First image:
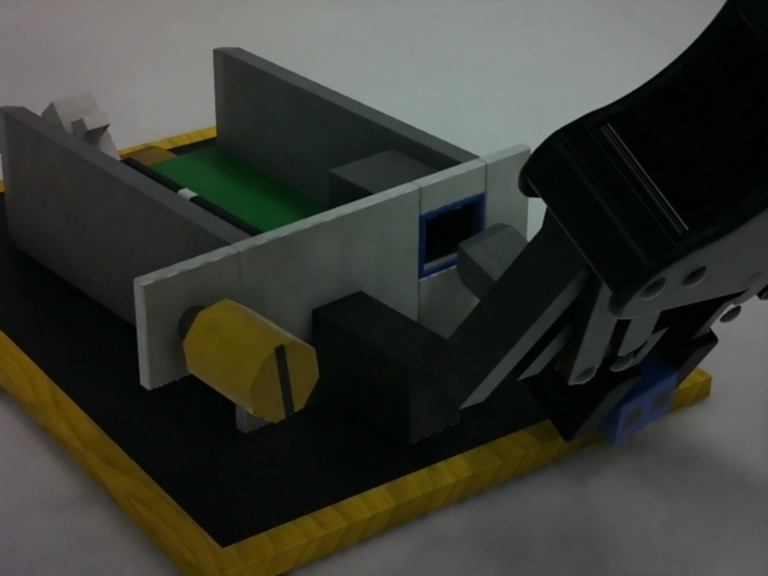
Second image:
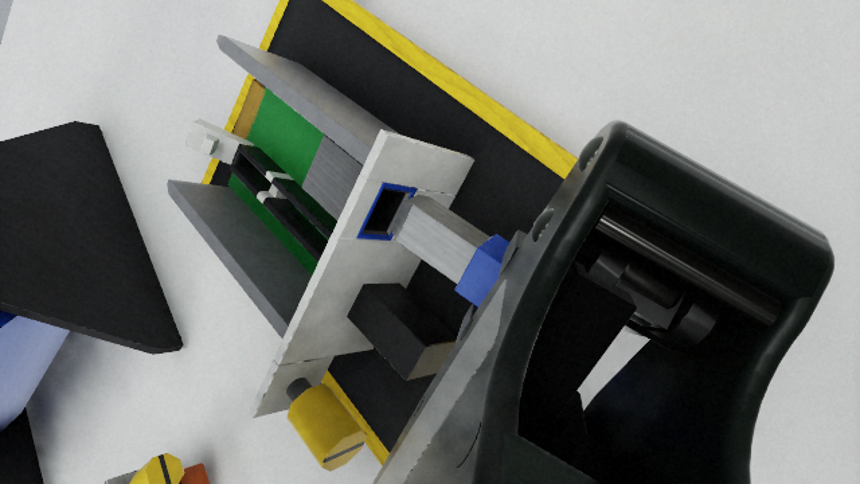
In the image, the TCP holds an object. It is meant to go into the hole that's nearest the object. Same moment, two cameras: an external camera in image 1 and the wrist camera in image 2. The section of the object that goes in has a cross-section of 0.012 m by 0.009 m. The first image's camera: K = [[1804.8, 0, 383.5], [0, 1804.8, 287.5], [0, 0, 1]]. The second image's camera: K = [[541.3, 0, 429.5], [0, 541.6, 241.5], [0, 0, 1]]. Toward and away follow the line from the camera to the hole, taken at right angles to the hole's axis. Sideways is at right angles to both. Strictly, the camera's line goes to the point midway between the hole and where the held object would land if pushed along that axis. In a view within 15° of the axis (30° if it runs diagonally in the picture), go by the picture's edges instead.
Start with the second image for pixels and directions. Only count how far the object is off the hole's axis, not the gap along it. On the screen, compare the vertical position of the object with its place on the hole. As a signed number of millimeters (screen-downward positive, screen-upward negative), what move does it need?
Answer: +3.1 mm
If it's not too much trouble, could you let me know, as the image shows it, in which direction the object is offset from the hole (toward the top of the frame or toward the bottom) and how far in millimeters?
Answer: Toward the top of the frame, 3.1 mm
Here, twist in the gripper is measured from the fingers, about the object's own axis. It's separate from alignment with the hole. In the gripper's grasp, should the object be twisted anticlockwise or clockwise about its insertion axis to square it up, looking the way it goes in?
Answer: Clockwise
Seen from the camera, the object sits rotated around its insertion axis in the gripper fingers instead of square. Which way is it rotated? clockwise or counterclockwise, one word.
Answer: counterclockwise
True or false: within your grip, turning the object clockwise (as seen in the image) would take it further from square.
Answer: False
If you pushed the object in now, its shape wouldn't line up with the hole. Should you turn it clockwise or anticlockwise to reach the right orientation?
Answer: Turn it clockwise.
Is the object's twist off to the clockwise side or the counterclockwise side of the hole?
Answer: counterclockwise
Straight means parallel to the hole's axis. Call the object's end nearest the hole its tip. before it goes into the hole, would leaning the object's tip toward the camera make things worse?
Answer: yes
